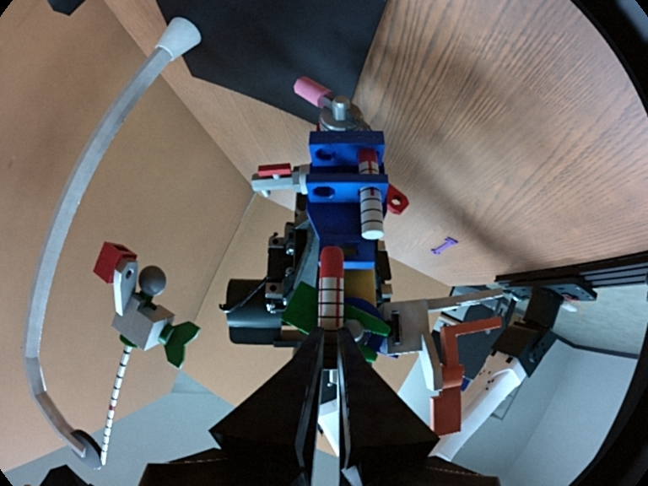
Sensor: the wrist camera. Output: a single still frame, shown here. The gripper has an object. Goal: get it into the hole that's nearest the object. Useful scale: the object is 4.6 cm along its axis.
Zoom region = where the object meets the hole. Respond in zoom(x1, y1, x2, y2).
zoom(190, 130, 430, 370)
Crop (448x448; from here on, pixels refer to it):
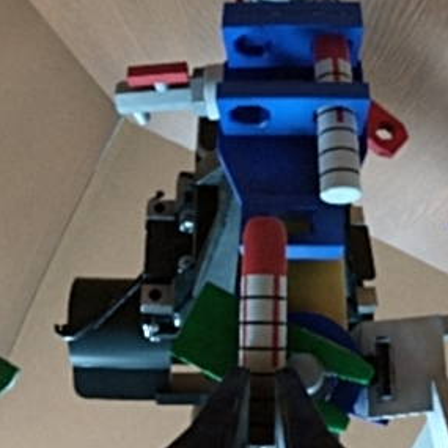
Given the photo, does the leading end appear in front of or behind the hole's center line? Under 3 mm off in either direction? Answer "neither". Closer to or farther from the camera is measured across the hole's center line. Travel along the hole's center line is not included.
In front
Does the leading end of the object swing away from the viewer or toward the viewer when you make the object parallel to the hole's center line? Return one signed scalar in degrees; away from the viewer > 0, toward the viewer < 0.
4
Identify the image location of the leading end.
(265, 220)
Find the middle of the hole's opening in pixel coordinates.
(250, 116)
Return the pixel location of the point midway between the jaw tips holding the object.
(263, 387)
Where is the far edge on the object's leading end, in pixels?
(264, 224)
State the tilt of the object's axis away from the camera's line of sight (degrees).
76°
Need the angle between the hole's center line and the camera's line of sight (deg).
60°
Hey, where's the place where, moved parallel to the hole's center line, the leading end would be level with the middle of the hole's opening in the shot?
(266, 107)
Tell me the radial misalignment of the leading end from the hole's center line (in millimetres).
5.8 mm
